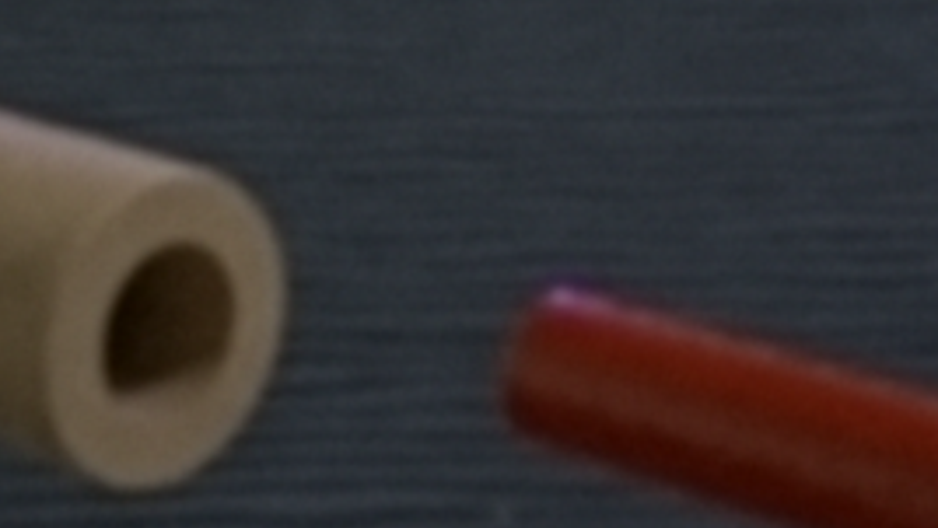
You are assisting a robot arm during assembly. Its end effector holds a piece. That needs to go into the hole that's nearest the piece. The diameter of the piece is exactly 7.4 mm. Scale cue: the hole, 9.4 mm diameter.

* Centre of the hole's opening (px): (169, 331)
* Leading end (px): (550, 368)
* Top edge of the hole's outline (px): (199, 242)
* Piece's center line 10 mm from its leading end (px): (723, 423)
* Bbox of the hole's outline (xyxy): [100, 240, 236, 421]
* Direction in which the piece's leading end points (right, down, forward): [-0.77, -0.16, 0.62]
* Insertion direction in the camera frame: [-0.76, -0.15, 0.63]
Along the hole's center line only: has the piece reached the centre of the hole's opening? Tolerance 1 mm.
No
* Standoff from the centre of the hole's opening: 20.9 mm
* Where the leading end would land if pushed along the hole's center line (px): (239, 272)
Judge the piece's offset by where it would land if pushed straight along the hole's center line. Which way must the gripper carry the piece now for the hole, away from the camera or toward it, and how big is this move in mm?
Toward the camera, 3.5 mm.
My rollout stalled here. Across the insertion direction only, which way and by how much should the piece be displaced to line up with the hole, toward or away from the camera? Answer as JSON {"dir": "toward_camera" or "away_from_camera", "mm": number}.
{"dir": "toward_camera", "mm": 3.5}
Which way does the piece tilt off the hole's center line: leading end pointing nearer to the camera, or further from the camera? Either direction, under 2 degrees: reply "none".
none
